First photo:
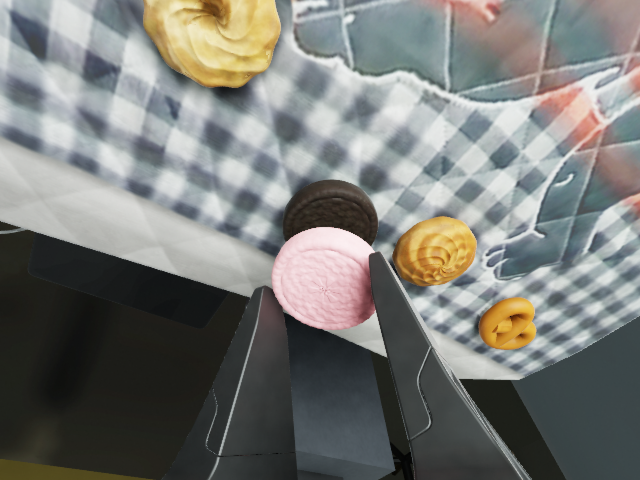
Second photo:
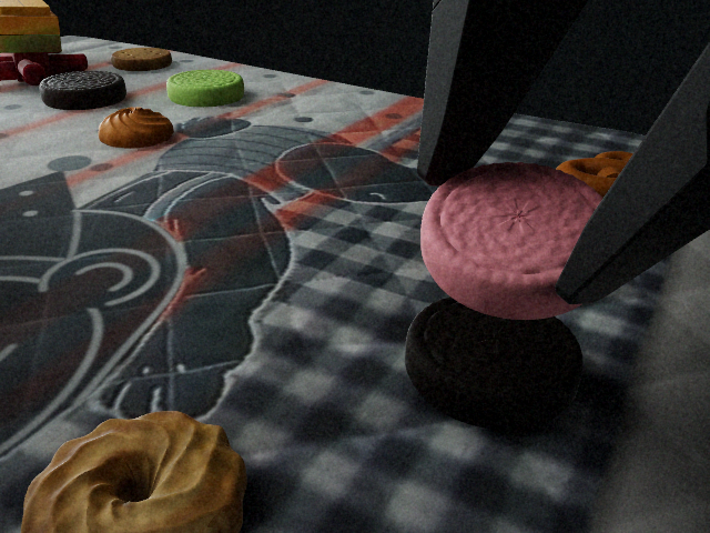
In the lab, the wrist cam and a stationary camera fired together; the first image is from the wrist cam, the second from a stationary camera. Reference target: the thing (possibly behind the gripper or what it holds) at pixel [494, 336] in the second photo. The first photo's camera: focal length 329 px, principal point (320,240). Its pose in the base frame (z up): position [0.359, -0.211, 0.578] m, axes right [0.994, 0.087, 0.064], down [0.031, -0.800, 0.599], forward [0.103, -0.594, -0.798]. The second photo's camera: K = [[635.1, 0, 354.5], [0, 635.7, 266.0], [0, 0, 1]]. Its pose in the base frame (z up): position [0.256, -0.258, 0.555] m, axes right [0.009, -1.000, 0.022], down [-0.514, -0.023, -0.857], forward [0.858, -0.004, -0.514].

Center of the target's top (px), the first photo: (331,233)
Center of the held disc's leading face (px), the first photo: (329,273)
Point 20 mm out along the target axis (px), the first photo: (336,263)
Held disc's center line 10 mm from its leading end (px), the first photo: (324,290)
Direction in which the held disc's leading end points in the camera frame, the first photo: [0.18, -0.49, 0.85]
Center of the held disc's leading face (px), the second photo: (513,251)
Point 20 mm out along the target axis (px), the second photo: (506,265)
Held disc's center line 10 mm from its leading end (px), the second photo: (518,216)
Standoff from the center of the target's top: 25.3 mm
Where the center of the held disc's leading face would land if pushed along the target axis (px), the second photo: (497,344)
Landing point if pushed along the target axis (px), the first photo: (324,233)
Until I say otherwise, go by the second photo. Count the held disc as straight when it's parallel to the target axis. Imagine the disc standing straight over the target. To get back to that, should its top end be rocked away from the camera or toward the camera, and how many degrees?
Away from the camera, 16 degrees.
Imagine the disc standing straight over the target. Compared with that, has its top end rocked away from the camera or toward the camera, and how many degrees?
Toward the camera, 16 degrees.
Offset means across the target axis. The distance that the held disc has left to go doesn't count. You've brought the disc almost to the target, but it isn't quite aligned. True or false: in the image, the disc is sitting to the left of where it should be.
False
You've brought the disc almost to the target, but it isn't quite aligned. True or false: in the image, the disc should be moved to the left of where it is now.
True
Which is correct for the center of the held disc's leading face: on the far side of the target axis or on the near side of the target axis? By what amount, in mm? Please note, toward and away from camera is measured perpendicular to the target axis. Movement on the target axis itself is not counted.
2.9 mm to the near side
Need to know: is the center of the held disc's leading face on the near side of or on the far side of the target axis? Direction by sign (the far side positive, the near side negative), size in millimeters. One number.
-2.9
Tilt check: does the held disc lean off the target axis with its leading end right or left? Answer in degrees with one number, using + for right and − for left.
1
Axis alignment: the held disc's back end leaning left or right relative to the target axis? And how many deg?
1° left
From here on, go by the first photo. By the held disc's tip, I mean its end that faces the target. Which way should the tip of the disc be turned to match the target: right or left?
Left
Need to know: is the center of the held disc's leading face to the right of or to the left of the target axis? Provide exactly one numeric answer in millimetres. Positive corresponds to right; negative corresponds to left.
-3.0
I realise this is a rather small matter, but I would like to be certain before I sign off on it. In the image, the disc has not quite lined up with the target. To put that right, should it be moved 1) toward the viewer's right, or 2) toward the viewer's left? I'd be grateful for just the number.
1
